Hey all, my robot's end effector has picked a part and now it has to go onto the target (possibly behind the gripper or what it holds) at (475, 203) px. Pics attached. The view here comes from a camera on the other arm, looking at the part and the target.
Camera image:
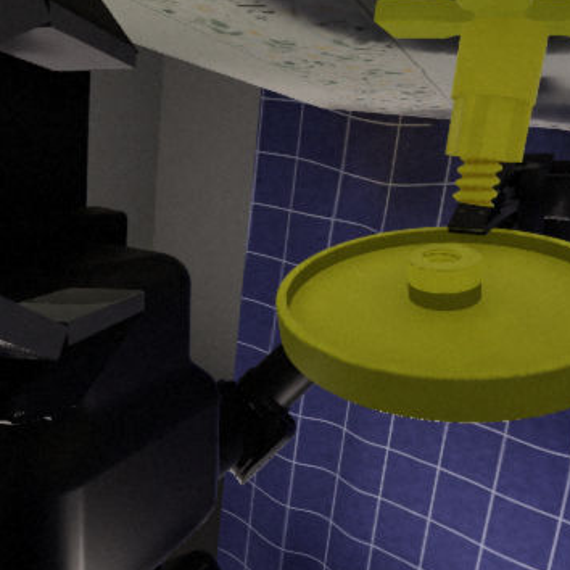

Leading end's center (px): [443, 255]
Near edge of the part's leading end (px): [441, 269]
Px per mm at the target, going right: 2.0
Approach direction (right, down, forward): [0.12, -0.98, -0.18]
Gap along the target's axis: 32.2 mm
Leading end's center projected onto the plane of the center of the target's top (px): [453, 199]
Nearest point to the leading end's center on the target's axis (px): [464, 262]
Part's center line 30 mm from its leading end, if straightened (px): [434, 306]
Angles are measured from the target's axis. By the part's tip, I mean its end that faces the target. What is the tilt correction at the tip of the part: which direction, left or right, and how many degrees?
Right, 10°
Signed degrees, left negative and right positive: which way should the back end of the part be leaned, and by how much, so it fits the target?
-10°
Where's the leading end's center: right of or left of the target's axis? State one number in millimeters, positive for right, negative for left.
-11.8
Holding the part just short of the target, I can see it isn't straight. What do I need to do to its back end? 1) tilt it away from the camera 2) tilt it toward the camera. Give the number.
2
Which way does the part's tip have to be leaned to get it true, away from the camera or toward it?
Away
